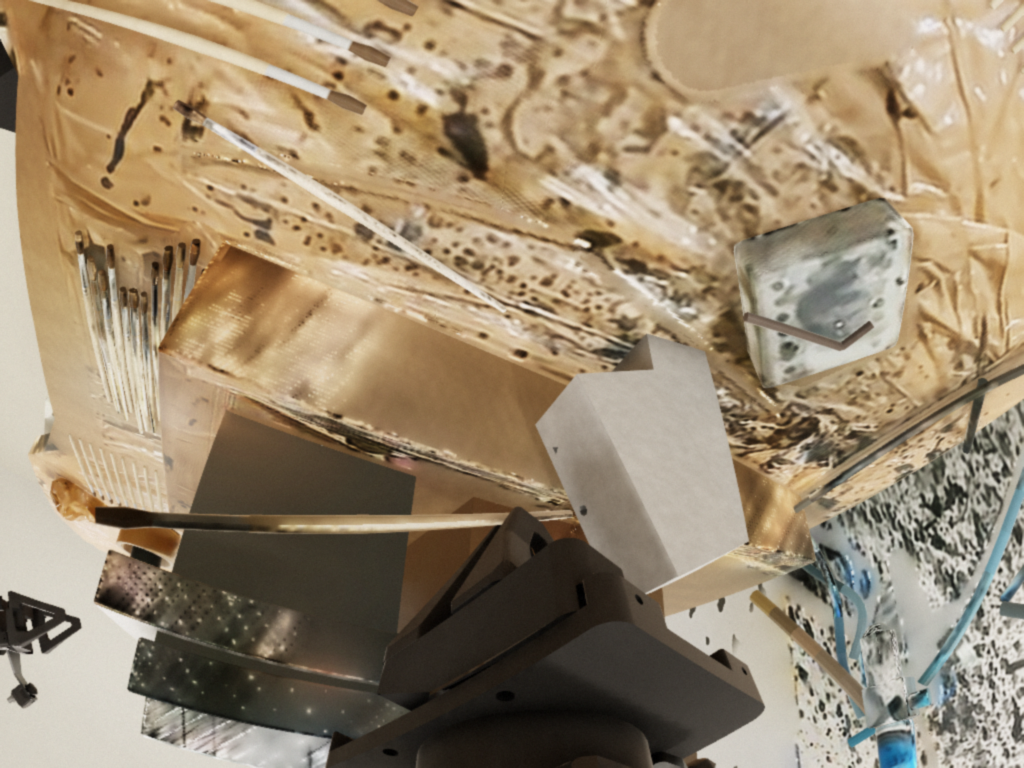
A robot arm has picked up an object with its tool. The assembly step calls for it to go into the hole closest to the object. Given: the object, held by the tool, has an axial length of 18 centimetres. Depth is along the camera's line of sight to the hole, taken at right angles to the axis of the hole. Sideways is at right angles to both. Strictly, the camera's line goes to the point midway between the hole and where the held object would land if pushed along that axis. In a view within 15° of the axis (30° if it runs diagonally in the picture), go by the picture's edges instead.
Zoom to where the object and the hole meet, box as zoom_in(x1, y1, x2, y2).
zoom_in(520, 470, 620, 570)
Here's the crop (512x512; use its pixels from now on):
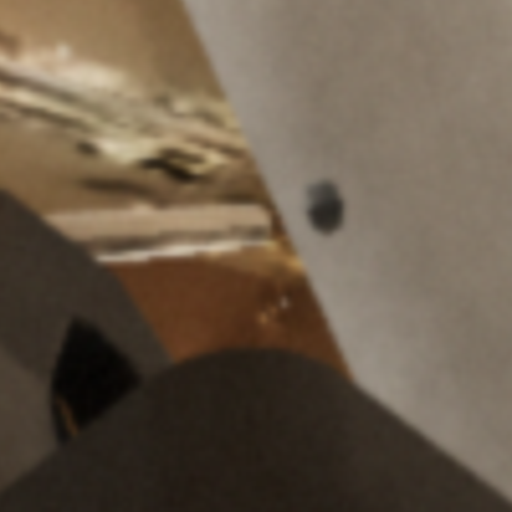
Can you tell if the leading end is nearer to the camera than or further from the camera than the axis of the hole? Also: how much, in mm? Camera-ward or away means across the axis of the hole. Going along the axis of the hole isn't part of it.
0 mm
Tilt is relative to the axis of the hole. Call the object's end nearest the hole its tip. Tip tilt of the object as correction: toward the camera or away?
As correction, the tip should be tilted 14° toward the camera.
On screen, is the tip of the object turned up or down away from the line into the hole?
down
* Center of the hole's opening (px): (323, 206)
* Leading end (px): (261, 224)
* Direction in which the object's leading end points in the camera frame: [0.71, 0.13, 0.69]
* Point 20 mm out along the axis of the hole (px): (139, 253)
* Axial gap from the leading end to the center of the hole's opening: 7 mm
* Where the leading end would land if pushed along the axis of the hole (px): (326, 207)
